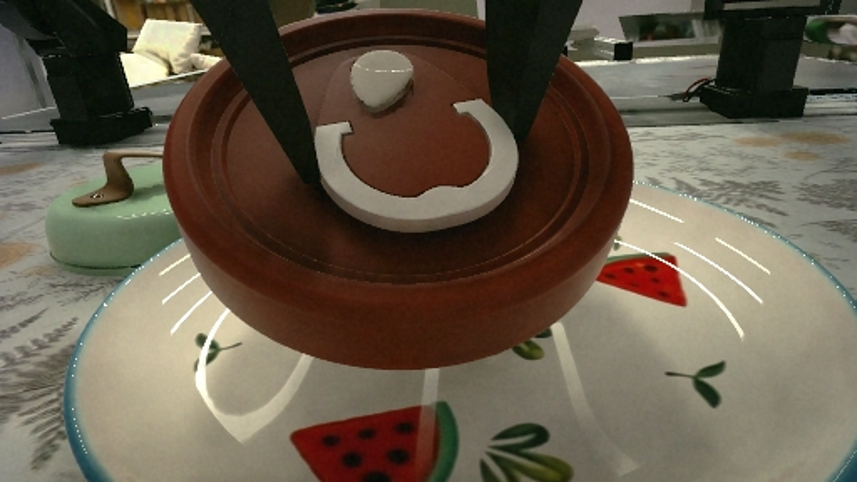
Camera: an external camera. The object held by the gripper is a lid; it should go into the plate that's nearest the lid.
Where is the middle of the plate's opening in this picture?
(453, 255)
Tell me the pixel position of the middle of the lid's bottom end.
(403, 174)
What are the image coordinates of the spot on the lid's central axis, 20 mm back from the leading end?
(404, 116)
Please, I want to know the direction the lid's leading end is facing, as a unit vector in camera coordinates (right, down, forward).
[-0.04, 0.62, 0.78]
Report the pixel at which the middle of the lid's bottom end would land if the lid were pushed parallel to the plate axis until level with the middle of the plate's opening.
(411, 262)
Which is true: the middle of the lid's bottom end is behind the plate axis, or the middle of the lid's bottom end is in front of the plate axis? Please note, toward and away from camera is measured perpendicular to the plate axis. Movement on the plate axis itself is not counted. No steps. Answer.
in front
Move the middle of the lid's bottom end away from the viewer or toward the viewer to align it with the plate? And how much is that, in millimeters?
away, 3.6 mm
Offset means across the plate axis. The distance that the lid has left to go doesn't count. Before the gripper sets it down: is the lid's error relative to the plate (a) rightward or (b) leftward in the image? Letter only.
b
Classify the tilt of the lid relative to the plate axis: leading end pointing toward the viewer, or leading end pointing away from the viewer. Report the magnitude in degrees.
away, 27°
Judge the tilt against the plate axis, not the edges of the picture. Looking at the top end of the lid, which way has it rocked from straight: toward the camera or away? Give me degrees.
Toward the camera, 27°
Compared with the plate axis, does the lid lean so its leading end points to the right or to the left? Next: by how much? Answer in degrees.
left, 5°
